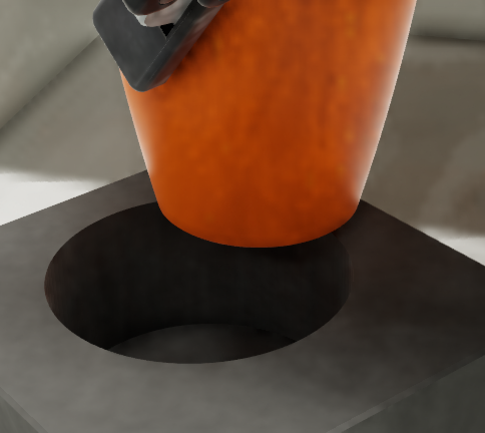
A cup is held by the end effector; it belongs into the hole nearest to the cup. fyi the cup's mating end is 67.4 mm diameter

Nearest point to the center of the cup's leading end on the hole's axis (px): x=197, y=262
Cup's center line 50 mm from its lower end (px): x=259, y=12
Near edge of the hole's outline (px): x=197, y=363
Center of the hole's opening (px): x=198, y=272
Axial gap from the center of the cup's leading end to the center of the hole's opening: 3 mm
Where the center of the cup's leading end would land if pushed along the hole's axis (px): x=257, y=207

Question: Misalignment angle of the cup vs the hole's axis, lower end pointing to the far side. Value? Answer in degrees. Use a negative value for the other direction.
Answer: -0.4

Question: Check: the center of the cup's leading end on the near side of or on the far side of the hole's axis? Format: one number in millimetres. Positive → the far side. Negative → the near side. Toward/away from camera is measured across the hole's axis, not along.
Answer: 30

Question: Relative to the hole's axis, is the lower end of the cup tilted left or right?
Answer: Left

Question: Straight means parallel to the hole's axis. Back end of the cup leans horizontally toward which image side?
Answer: Right
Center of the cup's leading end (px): x=257, y=198
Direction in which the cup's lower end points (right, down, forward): [0.03, 0.87, 0.49]
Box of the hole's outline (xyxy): [44, 196, 353, 363]
